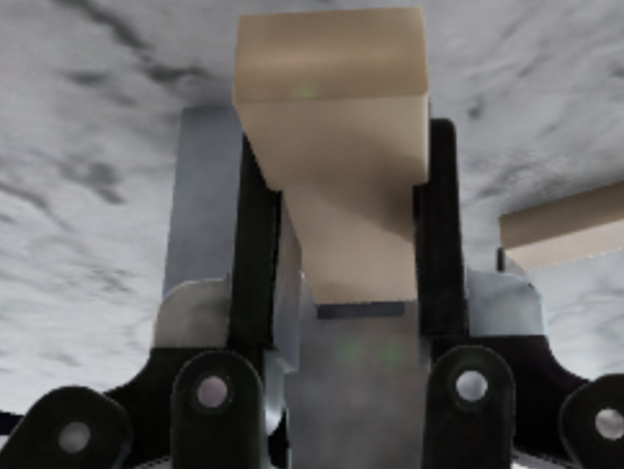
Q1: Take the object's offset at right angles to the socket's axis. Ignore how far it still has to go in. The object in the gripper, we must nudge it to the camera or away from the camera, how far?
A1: Away from the camera, 3.4 mm.
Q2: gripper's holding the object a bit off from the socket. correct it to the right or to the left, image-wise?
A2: to the left
